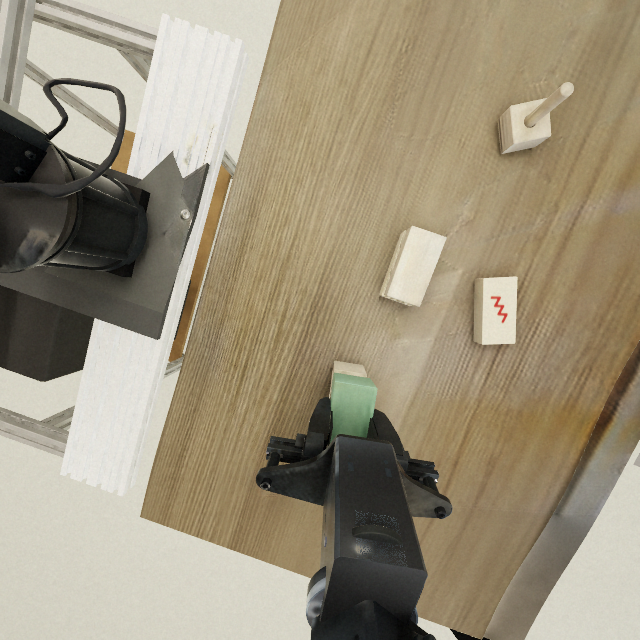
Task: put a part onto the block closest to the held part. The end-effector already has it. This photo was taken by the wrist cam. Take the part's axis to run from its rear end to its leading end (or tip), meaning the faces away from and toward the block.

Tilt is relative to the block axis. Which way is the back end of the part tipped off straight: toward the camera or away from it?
The back end is tipped toward the camera.

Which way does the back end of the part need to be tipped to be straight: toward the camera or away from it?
The back end needs to be tipped away from the camera.

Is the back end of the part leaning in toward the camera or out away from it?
toward

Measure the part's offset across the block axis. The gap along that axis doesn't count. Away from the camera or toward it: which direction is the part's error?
Toward the camera.
